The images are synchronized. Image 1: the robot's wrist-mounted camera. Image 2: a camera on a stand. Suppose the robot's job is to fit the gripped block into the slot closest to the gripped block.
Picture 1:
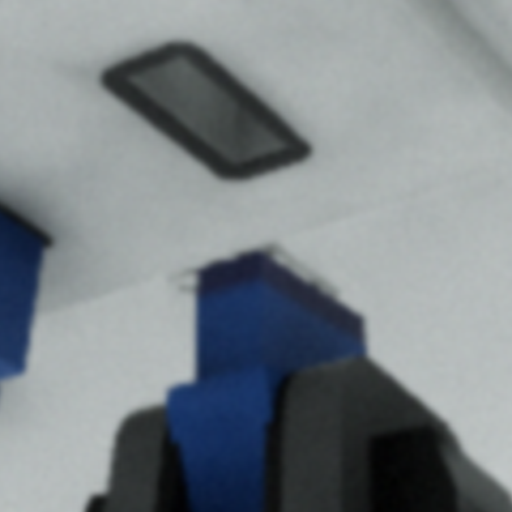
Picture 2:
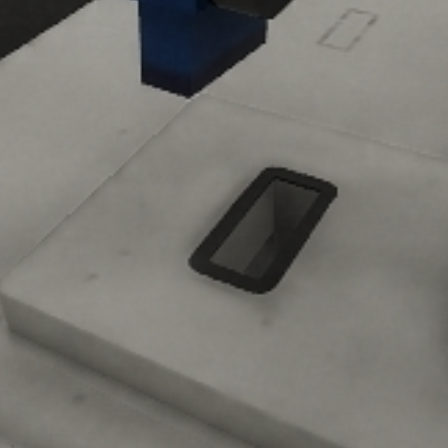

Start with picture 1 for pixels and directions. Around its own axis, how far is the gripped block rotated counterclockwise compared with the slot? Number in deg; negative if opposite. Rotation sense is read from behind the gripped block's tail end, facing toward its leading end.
-1
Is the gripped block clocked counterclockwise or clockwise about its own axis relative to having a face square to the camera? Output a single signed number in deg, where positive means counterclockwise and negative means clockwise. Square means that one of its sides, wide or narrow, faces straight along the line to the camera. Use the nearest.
32
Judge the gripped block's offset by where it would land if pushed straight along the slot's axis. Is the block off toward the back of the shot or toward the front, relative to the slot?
Toward the front
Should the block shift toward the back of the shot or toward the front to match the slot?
Toward the back
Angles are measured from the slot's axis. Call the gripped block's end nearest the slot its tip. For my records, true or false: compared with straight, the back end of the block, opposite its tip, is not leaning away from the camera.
False
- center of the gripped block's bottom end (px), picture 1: [284, 294]
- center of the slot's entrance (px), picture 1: [209, 116]
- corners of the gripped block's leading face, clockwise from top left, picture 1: [196, 268], [260, 250], [365, 318], [305, 333]
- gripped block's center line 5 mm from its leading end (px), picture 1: [285, 350]
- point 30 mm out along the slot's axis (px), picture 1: [193, 405]
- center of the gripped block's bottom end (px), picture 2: [207, 61]
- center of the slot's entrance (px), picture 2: [267, 223]
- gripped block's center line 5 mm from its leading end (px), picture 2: [208, 21]
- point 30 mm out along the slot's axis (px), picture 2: [270, 11]
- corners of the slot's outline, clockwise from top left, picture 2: [274, 175], [322, 190], [259, 280], [205, 260]
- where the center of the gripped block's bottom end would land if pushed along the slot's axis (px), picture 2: [214, 200]
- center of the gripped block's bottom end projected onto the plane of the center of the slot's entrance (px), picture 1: [286, 94]
